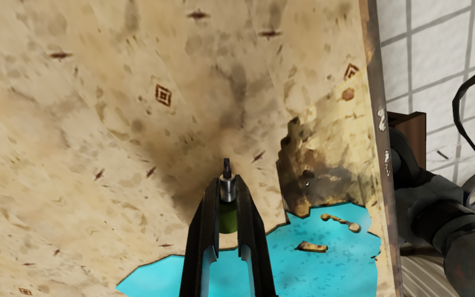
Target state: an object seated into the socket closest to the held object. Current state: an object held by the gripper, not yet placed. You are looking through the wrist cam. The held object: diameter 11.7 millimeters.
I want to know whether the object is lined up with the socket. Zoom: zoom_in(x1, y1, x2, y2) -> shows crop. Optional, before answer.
zoom_in(180, 140, 280, 240)
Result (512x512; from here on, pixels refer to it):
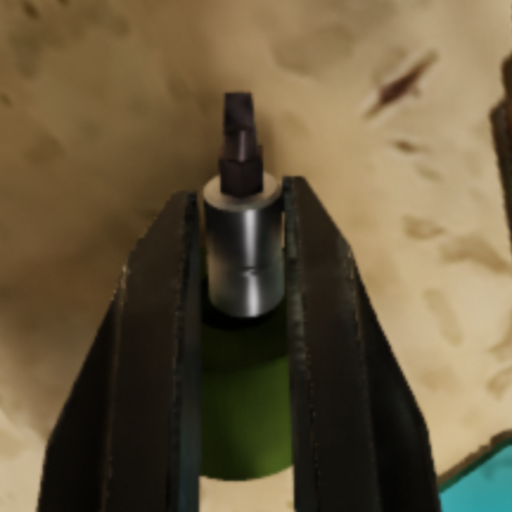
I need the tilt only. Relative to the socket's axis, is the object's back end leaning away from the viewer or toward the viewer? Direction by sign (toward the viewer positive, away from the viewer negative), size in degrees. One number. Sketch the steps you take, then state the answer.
Leading end at (246, 294)
30 mm back along its center line: (239, 124)
If it were straight, that would be at (238, 125)
The difference has a component of 1.4 px away from the viewer
At about 3.16 px/mm, that's 1.4 / 3.16 = 0.4 mm
Its back end leans asin(0.4 / 30) = 1° that way, so its leading end points toward the viewer
So: -1
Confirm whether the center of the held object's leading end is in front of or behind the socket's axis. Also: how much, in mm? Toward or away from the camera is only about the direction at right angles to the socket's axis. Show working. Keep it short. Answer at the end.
Leading end at (246, 294), socket at (236, 297)
Gap along the axis ≈ 2.9 mm
Pushed straight in, it lands at (247, 309)
Its miss has a component of 12.6 px toward the viewer
Scale that way ≈ 4.08 px/mm
Offset = 12.6 / 4.08 = 3.1 mm
So: 3.1 mm in front
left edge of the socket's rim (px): (188, 301)
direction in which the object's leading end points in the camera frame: [0.02, 0.93, 0.35]
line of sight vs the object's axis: 52°
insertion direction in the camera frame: [0.02, 0.93, 0.37]
